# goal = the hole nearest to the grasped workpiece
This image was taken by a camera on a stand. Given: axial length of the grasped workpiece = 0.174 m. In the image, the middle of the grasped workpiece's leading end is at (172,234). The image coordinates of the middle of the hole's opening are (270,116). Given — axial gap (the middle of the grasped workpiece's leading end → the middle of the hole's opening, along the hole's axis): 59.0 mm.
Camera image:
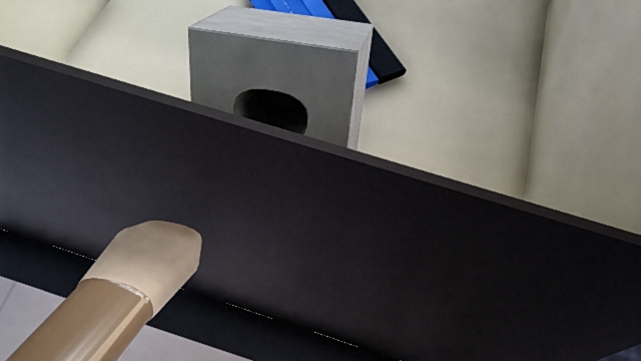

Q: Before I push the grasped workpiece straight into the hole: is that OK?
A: Yes. It's lined up and straight, so guide it straight in.
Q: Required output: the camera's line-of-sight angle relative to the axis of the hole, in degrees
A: 27°
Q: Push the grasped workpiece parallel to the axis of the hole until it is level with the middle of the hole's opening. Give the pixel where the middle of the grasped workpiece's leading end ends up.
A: (263,121)
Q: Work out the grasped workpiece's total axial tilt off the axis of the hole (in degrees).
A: 2°
